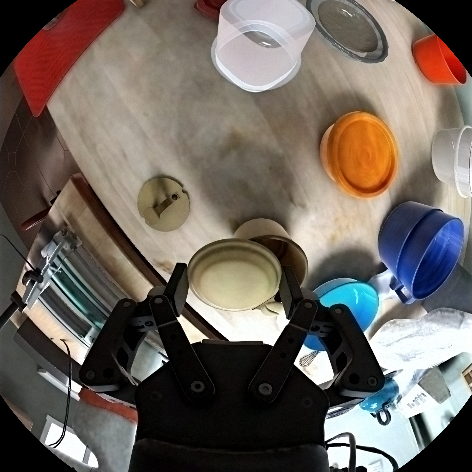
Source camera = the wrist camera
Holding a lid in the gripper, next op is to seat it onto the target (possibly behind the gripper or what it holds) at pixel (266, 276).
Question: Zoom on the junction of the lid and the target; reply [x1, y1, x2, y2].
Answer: [80, 120, 360, 400]
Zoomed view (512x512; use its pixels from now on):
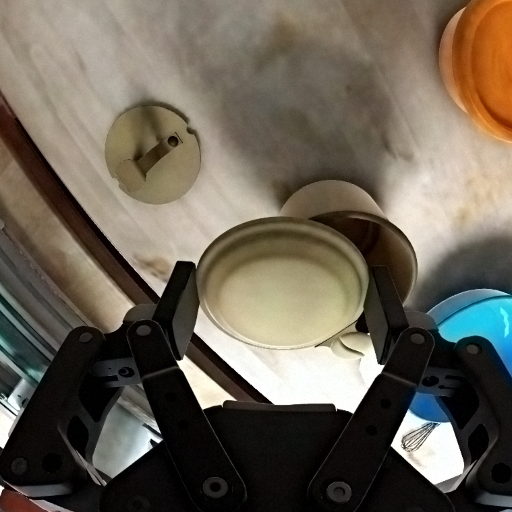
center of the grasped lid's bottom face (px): [282, 291]
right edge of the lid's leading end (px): [369, 282]
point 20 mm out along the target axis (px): [347, 316]
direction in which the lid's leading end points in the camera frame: [0.00, -0.50, 0.87]
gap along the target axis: 3.5 mm

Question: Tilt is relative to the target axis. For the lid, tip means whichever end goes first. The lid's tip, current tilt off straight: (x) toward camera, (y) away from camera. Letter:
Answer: x

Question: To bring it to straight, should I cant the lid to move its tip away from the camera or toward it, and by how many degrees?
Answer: Tip away from the camera, 4°

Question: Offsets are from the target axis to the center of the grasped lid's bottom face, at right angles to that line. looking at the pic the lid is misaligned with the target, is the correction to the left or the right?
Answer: to the right

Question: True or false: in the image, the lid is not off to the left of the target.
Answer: False
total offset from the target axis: 25.7 mm
